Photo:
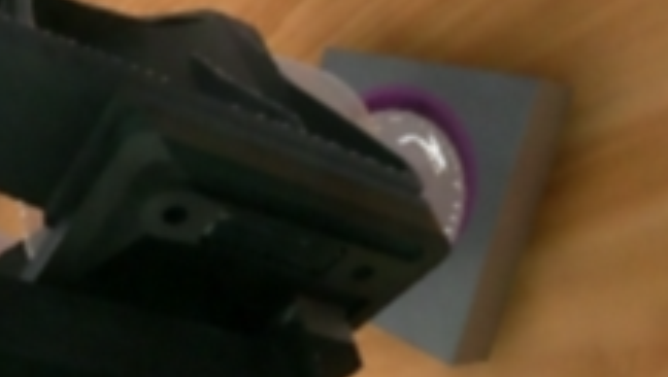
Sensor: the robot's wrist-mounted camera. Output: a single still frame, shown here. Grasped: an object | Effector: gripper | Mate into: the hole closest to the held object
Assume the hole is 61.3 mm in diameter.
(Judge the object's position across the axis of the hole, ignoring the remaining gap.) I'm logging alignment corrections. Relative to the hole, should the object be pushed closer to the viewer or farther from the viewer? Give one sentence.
It should be pushed farther from the viewer.

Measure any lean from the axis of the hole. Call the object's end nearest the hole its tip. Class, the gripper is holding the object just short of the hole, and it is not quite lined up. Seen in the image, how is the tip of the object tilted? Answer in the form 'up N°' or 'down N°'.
down 3°

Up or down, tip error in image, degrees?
Down 3°

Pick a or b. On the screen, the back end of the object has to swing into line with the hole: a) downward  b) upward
a

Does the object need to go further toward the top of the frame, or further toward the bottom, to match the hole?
Further toward the top

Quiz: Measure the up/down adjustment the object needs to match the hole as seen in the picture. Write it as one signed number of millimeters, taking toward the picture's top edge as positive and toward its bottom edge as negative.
+5.8 mm

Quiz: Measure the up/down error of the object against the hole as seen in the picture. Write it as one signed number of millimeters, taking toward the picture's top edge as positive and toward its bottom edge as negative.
-5.8 mm
